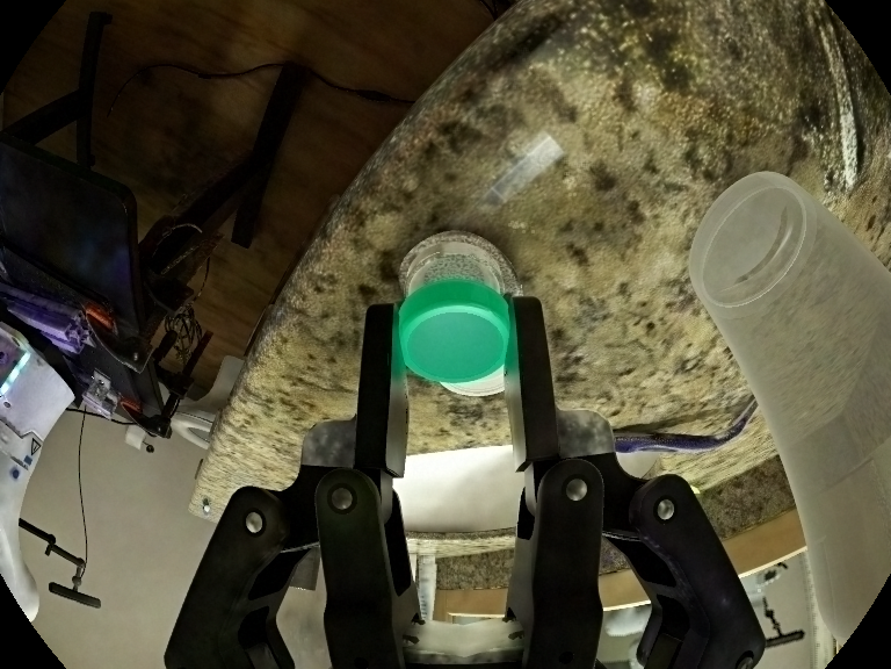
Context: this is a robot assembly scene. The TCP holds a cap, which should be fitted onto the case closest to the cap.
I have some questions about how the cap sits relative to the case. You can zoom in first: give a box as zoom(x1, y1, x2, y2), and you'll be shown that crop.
zoom(350, 220, 520, 390)
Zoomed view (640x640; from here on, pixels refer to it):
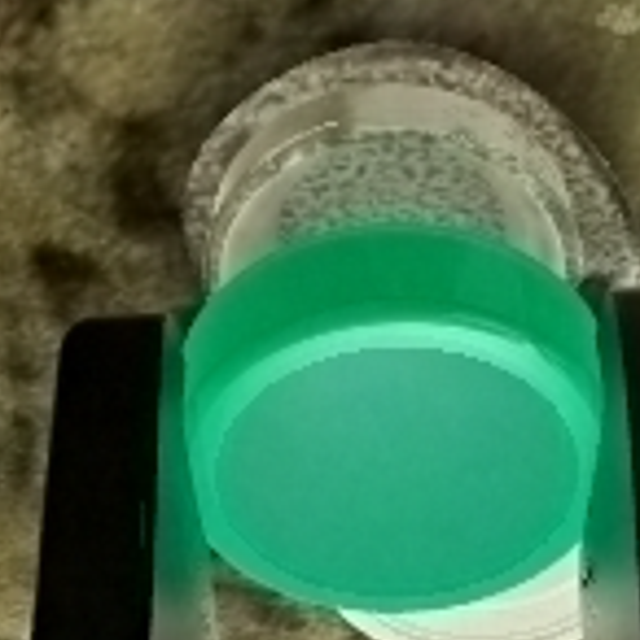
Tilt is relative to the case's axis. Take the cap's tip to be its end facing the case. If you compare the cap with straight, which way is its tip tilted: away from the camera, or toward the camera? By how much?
Away from the camera, 3.2 degrees
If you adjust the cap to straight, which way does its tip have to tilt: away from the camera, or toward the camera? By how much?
Toward the camera, 3.2 degrees
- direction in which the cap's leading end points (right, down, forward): [0.00, -0.70, 0.71]
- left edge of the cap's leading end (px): x=177, y=401
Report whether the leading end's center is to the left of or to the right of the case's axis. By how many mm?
0 mm
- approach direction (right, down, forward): [0.01, -0.74, 0.67]
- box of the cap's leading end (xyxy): [176, 220, 611, 538]
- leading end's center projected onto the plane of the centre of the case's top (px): x=393, y=322
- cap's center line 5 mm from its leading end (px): x=396, y=446
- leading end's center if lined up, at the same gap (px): x=394, y=356
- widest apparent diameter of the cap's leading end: 435 px
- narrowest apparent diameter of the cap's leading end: 318 px
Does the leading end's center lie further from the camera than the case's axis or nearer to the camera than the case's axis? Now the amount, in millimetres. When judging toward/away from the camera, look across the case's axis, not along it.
4 mm further
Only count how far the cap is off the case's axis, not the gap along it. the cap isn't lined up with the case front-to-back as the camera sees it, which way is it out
back, away from the camera
